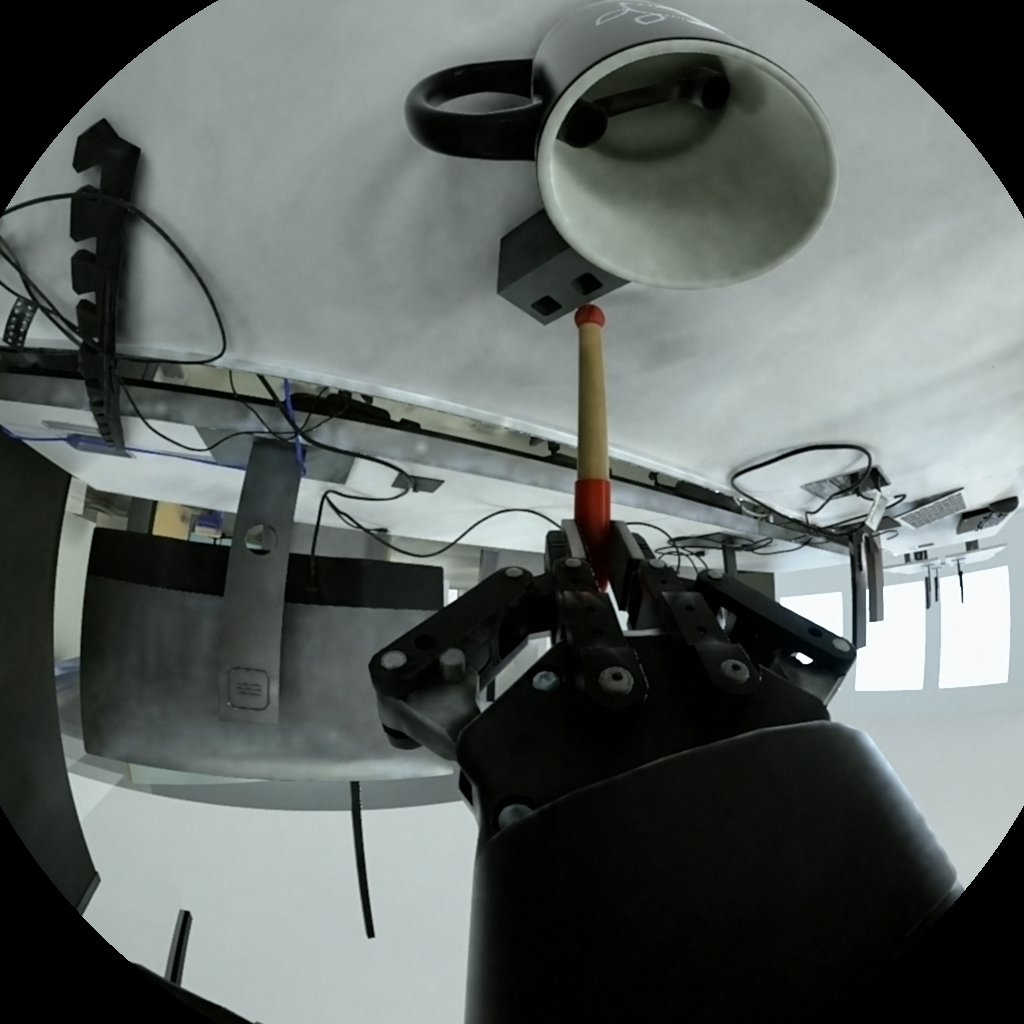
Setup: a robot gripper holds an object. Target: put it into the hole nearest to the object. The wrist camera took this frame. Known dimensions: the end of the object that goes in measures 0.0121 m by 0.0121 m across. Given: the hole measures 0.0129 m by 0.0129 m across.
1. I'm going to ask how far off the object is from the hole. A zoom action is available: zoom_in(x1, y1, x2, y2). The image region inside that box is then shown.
zoom_in(490, 220, 670, 400)
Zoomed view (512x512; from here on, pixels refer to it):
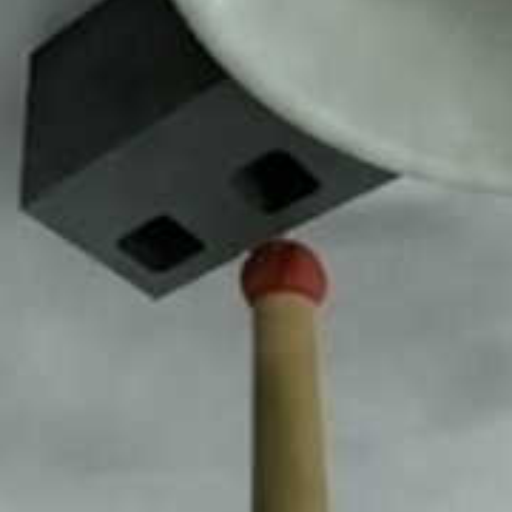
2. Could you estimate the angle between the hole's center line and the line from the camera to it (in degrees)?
45°
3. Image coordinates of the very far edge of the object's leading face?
(284, 269)
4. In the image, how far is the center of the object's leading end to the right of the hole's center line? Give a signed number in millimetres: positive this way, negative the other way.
0
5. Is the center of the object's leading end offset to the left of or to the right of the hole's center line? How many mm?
0 mm
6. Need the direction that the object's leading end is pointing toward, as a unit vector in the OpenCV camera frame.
[0.04, -0.99, 0.10]
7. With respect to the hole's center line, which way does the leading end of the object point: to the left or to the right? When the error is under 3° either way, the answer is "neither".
neither
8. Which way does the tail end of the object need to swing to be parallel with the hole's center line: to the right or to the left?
Right
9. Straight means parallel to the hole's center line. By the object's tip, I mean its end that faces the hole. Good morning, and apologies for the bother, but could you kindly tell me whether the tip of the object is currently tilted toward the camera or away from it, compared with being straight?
Toward
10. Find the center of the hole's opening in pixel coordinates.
(273, 182)
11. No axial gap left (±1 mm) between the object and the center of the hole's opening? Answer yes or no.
No
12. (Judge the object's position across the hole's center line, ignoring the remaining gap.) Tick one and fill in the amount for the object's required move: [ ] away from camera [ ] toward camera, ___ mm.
Toward camera, 8 mm
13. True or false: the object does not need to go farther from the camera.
True
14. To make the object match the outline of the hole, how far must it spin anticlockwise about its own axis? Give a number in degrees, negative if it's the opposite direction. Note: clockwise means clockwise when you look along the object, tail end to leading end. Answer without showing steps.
+1
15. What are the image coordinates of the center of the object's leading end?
(282, 251)
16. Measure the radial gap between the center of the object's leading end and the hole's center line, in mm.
8 mm
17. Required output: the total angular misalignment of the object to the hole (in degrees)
8°
